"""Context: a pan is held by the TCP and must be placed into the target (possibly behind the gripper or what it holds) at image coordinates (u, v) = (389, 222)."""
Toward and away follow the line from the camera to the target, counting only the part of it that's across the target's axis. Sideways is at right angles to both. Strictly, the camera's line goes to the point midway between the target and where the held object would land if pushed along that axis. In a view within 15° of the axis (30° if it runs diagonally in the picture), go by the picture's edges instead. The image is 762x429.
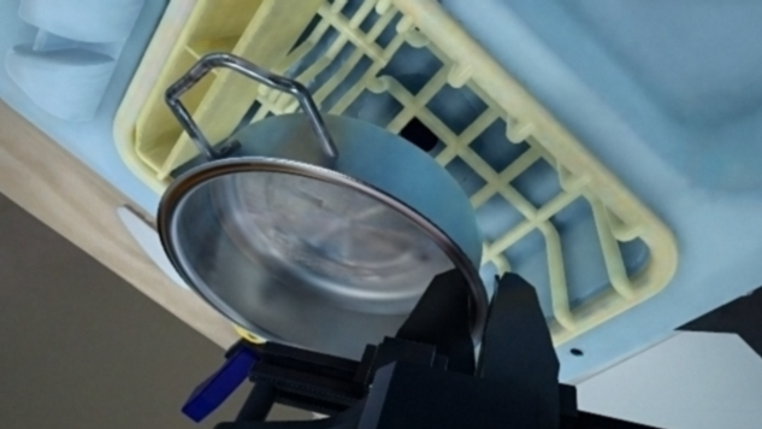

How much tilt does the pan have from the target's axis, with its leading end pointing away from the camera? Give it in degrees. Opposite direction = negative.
-14
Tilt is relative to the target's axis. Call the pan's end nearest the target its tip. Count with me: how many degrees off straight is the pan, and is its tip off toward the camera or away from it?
14 degrees, toward the camera.
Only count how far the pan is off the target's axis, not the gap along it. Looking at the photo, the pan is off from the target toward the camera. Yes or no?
Yes
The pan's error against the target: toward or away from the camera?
Toward
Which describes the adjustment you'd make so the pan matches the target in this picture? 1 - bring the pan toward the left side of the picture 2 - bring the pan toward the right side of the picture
2
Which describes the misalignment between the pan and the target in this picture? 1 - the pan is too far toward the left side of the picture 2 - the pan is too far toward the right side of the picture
1
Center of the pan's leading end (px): (347, 217)
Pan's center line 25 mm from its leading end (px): (322, 277)
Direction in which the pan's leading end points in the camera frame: [0.26, -0.72, 0.65]
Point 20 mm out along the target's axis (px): (375, 253)
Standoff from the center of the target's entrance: 18.0 mm
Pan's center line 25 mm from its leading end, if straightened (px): (321, 262)
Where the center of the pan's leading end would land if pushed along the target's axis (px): (362, 191)
